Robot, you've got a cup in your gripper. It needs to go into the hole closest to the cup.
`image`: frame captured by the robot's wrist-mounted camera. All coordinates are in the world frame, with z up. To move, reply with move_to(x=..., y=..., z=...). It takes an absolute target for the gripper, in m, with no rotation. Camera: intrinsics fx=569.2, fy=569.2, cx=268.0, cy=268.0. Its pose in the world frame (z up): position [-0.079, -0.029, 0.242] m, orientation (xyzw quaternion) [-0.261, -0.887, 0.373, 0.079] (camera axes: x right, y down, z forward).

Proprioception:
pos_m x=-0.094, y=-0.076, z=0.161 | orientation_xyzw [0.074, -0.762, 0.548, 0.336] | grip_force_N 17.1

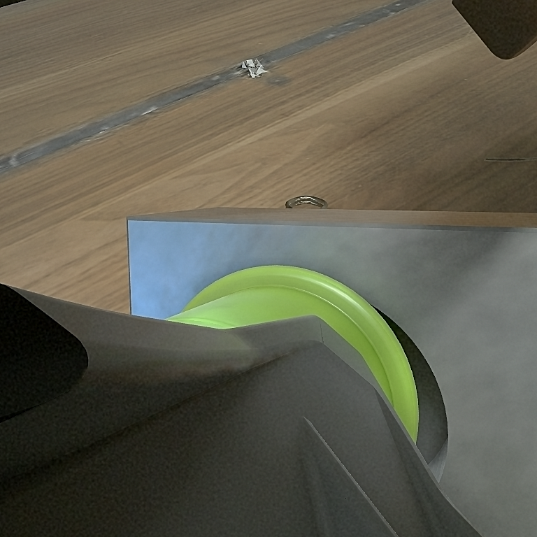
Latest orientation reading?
[0.074, -0.762, 0.548, 0.336]
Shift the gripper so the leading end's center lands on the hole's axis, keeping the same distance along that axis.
move_to(x=-0.095, y=-0.071, z=0.158)
